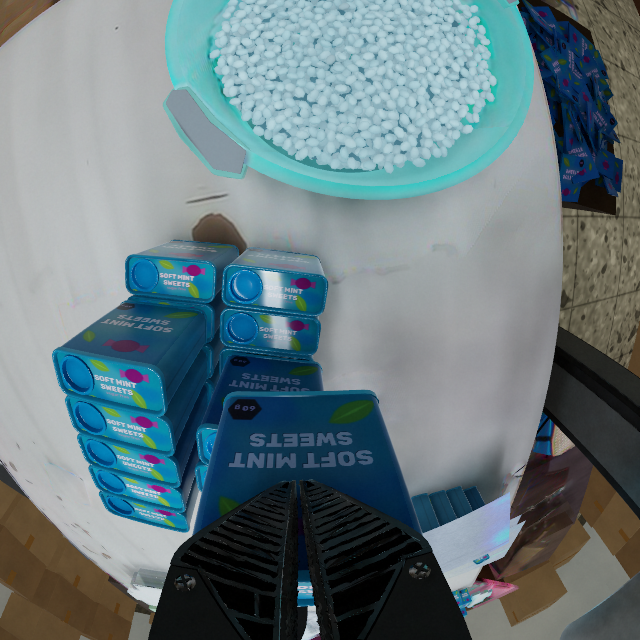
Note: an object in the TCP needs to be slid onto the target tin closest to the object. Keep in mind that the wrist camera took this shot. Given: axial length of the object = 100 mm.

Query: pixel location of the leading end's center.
(301, 416)

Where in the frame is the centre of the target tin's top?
(269, 333)

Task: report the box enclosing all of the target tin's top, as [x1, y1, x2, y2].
[219, 306, 323, 357]

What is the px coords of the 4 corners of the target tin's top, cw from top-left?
(220, 306), (323, 318), (316, 357), (219, 346)

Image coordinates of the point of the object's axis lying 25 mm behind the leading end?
(302, 449)

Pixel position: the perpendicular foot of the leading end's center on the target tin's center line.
(256, 405)

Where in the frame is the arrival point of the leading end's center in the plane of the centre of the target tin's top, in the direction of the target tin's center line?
(298, 341)

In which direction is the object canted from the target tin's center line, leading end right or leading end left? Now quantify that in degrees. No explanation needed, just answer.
0.0°

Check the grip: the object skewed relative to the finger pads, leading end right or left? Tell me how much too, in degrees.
1.2° right

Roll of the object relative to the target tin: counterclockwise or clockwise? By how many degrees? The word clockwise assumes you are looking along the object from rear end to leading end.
7.6° counterclockwise

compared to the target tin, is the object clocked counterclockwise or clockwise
counterclockwise

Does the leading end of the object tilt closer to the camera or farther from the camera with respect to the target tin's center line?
closer

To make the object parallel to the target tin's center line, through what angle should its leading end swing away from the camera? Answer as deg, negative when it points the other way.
3.2

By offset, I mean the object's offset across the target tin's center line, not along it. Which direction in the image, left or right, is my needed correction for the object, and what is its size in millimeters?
Left, 25 mm

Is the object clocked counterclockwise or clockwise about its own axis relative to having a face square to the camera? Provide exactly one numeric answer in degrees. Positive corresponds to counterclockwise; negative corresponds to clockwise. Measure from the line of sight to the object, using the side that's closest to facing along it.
-0.8

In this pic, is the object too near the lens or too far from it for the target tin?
Too far
